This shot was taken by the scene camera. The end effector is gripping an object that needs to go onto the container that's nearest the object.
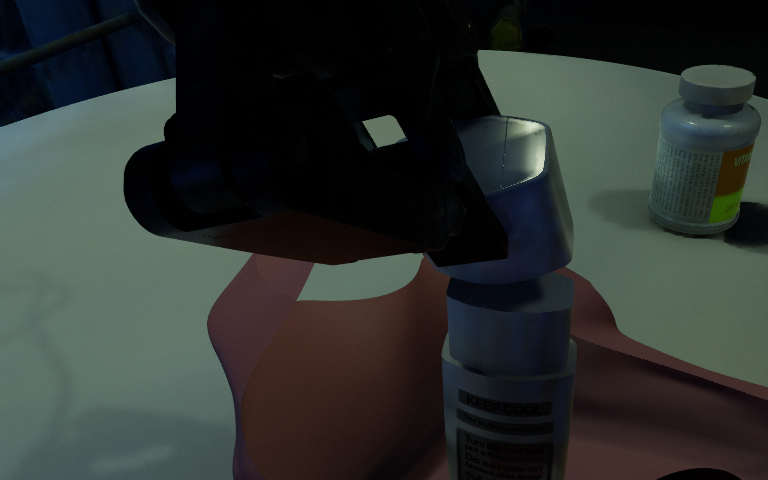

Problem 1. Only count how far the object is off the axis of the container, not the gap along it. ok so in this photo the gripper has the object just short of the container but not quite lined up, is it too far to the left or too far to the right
too far to the left

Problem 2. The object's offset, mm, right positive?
-3.1 mm

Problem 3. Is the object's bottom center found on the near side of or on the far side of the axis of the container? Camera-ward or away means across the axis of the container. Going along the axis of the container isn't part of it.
Far side

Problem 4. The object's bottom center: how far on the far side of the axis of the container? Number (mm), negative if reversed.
5.3

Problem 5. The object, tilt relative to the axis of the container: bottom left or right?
Right

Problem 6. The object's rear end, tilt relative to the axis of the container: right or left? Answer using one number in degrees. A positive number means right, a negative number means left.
-13.0

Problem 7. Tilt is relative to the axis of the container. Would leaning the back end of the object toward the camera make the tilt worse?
Yes

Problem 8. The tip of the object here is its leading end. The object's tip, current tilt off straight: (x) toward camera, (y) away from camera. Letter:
y

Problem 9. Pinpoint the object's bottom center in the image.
[500, 243]

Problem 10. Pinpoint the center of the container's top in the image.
[509, 286]

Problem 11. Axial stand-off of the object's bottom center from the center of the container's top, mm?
13.2 mm

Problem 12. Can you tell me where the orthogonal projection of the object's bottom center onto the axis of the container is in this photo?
[510, 253]

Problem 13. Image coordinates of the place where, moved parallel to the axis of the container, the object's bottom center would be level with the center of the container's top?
[500, 277]
